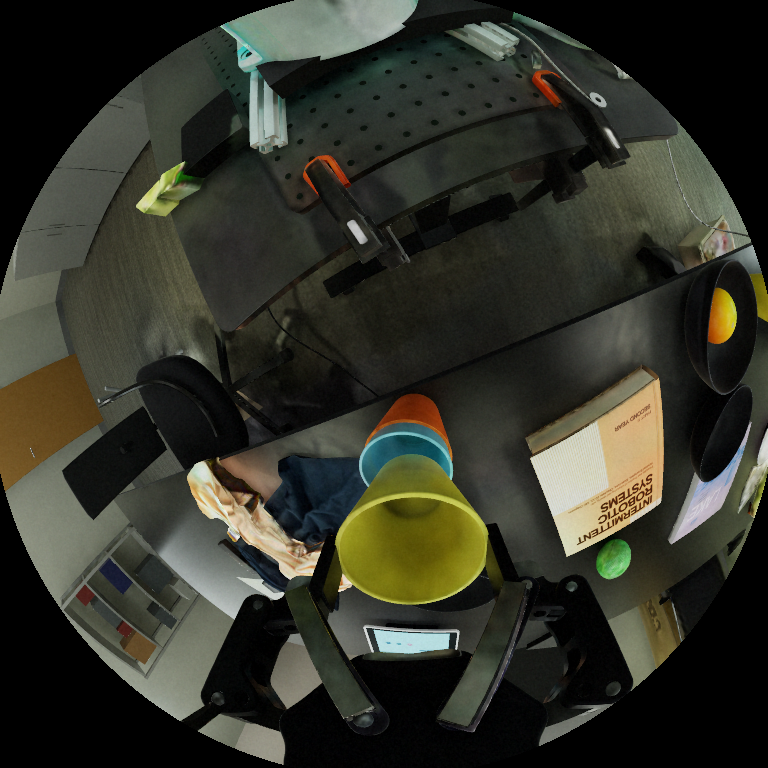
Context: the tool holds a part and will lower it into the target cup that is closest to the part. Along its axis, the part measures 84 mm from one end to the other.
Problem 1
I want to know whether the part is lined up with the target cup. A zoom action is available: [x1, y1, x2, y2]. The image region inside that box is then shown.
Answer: [300, 390, 530, 620]
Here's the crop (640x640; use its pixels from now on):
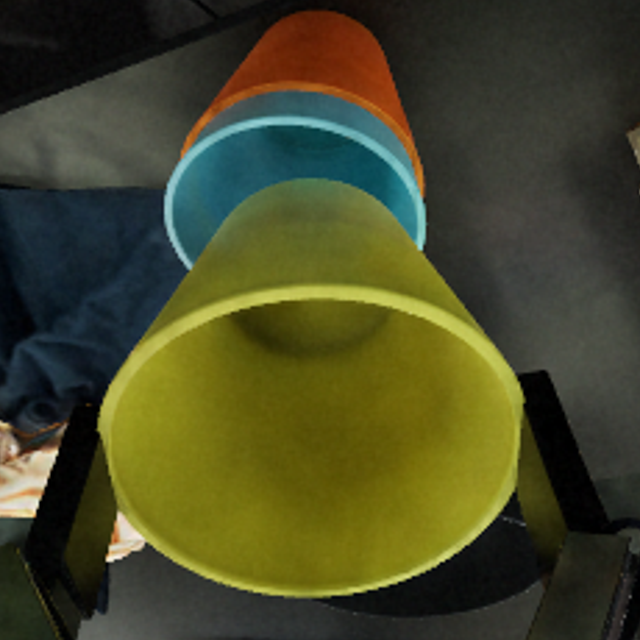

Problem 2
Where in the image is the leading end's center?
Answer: [310, 268]

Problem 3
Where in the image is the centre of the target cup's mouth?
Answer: [292, 229]

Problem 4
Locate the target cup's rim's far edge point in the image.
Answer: [279, 313]

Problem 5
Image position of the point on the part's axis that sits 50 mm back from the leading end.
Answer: [311, 369]

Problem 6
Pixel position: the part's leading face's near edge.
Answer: [323, 176]

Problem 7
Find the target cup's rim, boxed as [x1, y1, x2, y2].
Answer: [172, 125, 417, 314]

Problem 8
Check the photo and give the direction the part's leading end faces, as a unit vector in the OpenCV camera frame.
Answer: [0.08, -0.09, 0.99]

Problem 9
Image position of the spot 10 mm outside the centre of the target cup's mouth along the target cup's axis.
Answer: [288, 251]

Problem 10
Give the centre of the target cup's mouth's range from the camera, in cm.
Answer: 22.8 cm

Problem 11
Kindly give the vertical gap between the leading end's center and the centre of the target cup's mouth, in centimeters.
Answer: 1.73 cm

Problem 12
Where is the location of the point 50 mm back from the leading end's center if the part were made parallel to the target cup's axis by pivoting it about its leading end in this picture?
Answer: [287, 410]

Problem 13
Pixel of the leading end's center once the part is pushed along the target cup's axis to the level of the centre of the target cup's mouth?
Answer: [315, 230]

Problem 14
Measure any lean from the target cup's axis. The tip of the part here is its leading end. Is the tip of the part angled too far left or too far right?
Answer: Too far left

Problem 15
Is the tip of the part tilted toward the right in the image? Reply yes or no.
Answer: no

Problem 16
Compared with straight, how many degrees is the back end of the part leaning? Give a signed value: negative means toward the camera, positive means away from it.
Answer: -16°
